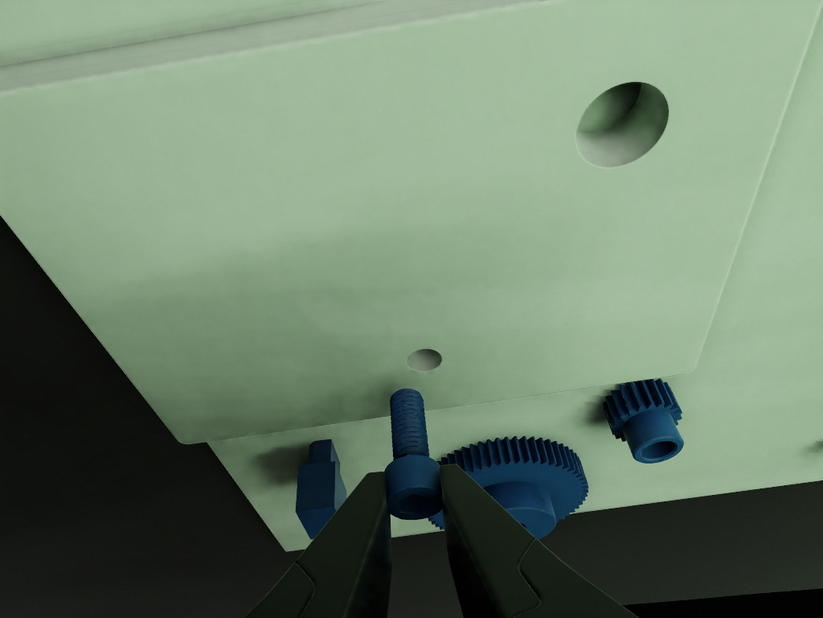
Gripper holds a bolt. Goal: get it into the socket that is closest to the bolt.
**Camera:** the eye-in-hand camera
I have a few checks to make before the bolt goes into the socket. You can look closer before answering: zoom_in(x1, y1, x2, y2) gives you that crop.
zoom_in(300, 290, 500, 490)
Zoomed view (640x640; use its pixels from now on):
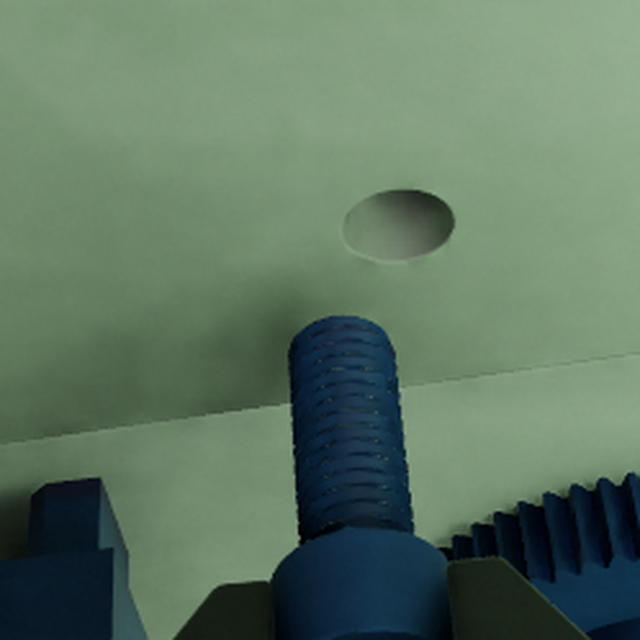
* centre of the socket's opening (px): [398, 227]
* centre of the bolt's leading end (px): [341, 350]
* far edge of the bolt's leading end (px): [345, 385]
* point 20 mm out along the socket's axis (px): [423, 436]
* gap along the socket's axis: 11.9 mm
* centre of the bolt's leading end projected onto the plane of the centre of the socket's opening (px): [331, 231]
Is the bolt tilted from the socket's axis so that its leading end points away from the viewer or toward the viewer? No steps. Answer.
away
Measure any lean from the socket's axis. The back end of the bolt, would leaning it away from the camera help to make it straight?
Yes
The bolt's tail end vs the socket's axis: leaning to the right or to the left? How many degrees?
0°
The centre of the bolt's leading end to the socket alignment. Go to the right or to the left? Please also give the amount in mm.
5.5 mm right
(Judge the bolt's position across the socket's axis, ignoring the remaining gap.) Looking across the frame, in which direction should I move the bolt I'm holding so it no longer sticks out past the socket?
To the right.
